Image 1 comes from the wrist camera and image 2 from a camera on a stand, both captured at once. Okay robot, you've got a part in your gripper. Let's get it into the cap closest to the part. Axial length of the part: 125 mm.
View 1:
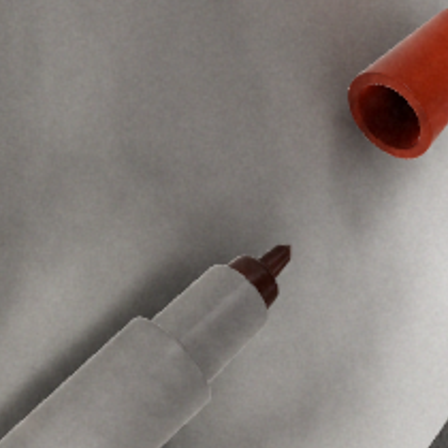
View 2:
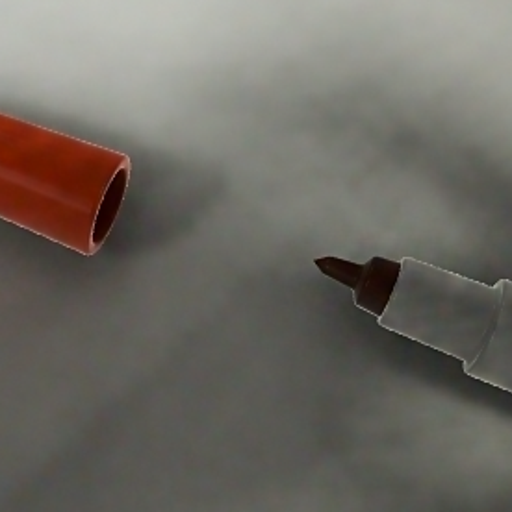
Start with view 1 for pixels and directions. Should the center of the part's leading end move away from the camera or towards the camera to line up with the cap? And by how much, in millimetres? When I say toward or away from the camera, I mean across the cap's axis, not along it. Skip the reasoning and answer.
Towards, 3.1 mm
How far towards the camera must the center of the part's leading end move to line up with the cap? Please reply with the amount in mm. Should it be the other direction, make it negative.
+3.1
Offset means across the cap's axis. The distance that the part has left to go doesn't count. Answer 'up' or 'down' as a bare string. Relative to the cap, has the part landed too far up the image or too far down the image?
down
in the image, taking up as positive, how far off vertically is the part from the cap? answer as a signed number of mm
-3.2 mm
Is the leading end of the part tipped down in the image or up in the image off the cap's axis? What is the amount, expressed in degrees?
0 deg
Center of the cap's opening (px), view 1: [387, 117]
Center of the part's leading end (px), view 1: [291, 244]
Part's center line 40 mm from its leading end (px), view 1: [99, 426]
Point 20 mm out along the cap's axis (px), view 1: [326, 178]
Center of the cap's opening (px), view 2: [110, 206]
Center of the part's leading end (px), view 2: [313, 260]
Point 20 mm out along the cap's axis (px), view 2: [232, 253]
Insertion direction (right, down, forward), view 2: [-0.92, -0.36, 0.16]
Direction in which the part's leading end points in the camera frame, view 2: [-0.92, -0.36, 0.16]
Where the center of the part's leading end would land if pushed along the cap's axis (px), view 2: [121, 187]
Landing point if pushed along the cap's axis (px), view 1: [393, 140]
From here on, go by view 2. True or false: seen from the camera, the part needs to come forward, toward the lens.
True
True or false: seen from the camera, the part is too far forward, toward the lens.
False
